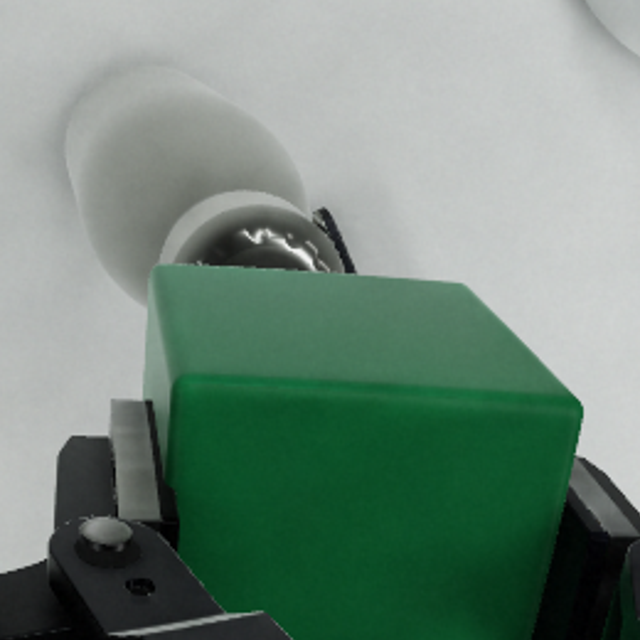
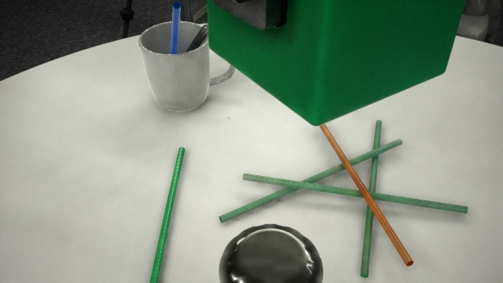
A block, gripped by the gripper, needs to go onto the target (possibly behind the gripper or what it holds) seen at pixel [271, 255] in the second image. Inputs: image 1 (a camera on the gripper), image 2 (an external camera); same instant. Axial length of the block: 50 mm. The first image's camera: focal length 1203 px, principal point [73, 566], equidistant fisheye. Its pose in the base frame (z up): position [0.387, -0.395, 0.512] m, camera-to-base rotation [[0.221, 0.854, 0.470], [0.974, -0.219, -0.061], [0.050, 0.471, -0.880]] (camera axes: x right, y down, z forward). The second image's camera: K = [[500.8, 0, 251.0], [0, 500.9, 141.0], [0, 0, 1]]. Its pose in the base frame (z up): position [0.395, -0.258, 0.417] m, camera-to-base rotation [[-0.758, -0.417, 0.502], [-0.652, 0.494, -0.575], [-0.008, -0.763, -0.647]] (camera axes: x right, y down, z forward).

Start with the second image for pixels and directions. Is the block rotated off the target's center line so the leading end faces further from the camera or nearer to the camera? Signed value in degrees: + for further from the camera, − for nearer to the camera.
-3.3
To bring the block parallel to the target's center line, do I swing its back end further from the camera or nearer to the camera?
nearer
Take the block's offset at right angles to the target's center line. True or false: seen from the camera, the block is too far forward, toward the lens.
False
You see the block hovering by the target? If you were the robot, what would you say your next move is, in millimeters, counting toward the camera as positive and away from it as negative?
+4.6 mm
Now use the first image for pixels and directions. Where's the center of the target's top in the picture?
[265, 305]
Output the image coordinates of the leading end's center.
[296, 421]
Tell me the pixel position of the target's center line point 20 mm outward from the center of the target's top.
[284, 330]
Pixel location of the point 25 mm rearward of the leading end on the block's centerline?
[325, 492]
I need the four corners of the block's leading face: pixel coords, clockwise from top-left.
[149, 260], [468, 280], [420, 564], [132, 555]
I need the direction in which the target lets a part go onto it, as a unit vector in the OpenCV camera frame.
[-0.05, -0.47, 0.88]
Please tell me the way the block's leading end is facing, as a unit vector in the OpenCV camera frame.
[0.01, -0.50, 0.87]
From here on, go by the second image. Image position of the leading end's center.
[322, 62]
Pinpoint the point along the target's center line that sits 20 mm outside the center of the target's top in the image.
[272, 222]
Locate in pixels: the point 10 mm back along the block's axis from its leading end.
[326, 30]
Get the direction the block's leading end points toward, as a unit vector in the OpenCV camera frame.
[-0.02, 0.80, 0.60]
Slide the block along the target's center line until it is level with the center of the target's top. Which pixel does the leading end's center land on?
[304, 248]
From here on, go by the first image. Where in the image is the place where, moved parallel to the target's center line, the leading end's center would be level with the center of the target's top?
[210, 280]
